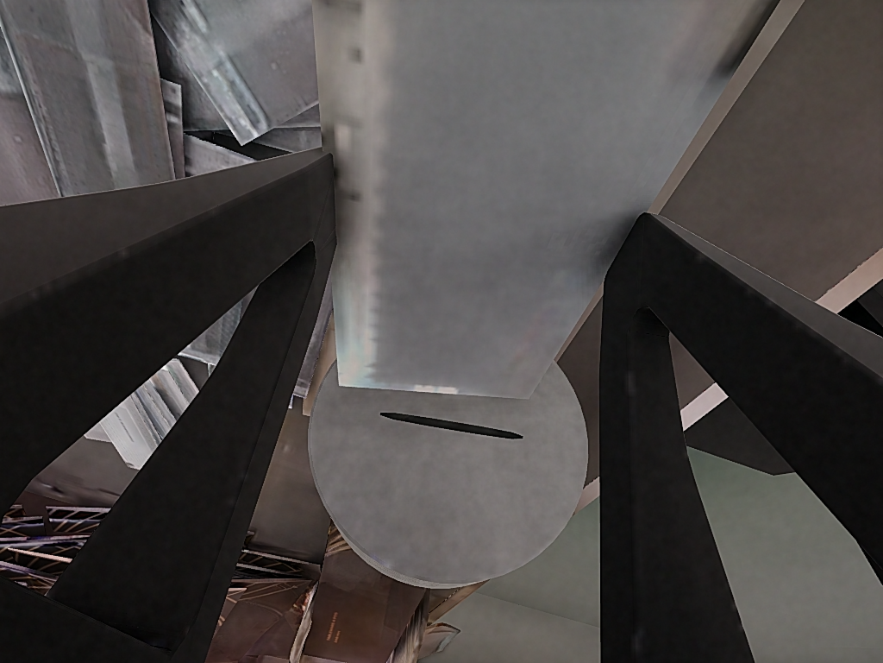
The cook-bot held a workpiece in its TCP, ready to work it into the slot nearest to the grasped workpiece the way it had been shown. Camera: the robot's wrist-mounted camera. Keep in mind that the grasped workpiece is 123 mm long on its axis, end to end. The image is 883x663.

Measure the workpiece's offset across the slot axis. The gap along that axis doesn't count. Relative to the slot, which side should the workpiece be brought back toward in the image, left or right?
Right
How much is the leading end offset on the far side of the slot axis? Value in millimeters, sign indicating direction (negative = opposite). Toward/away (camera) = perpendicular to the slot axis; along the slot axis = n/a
-8.7
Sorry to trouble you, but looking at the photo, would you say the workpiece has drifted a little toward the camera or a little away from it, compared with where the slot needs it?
toward
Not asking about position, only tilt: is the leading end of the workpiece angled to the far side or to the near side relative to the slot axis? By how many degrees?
5 deg to the near side
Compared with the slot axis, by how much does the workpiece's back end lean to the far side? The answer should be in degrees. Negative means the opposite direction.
5
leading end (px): [435, 391]
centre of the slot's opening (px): [451, 425]
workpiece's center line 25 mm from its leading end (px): [451, 336]
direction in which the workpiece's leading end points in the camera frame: [-0.14, 0.57, 0.81]
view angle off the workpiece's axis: 29 deg
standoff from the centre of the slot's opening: 43.5 mm
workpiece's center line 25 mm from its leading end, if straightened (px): [447, 344]
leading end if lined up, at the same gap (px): [472, 370]
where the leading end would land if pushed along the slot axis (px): [423, 443]
